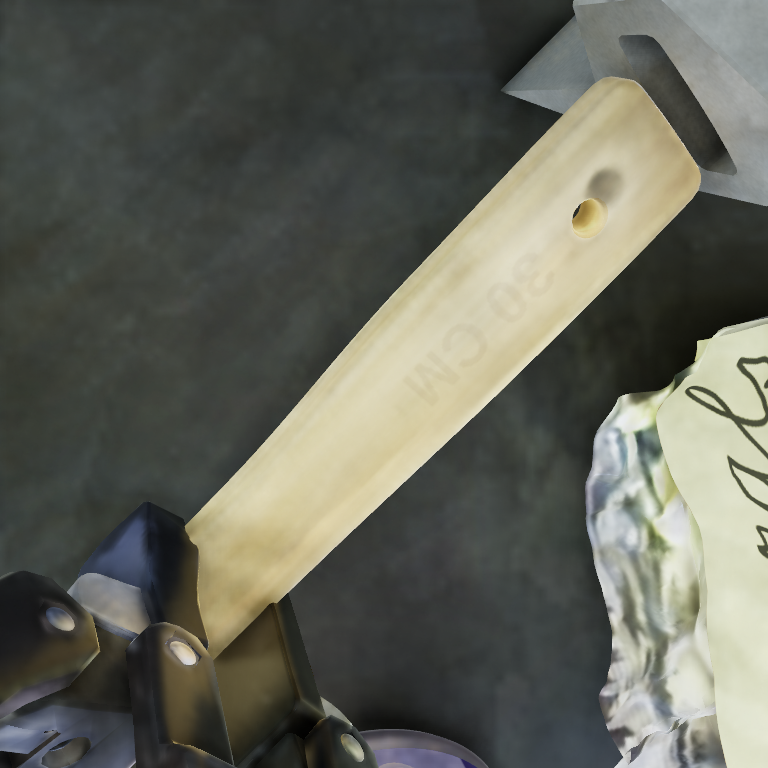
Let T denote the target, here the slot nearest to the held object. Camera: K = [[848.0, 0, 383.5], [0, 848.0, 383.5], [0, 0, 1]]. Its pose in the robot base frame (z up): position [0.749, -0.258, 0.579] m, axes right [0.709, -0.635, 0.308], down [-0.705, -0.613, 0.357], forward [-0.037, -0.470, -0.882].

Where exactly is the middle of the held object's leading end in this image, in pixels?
(661, 123)
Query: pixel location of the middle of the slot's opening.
(678, 107)
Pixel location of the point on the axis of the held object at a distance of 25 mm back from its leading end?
(551, 235)
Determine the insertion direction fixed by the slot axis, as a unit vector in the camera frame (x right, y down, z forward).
[0.71, -0.70, -0.04]
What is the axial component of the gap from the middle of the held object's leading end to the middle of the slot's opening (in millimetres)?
3.1 mm
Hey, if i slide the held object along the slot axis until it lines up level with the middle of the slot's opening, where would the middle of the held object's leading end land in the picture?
(675, 110)
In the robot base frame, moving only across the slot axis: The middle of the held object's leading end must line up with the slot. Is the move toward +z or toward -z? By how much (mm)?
+z, 1.4 mm
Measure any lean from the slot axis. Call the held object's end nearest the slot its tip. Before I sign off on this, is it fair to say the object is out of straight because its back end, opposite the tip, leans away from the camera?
Yes
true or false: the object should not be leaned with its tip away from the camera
false
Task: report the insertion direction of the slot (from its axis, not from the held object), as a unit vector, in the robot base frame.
[1.00, 0.00, 0.00]
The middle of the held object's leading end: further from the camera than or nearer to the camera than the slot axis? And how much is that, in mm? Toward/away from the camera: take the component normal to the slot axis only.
Further, 1.5 mm
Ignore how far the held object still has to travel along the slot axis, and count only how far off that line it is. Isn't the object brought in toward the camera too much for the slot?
No
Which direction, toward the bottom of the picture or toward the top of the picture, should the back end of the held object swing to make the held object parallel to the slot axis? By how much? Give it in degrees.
Up, 1°
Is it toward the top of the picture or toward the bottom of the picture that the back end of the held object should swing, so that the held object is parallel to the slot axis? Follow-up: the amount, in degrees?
Up, 1°
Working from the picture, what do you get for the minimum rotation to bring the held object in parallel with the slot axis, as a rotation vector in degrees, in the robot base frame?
[0, 4, -3]
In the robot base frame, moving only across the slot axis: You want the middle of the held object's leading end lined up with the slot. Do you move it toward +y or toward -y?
+y
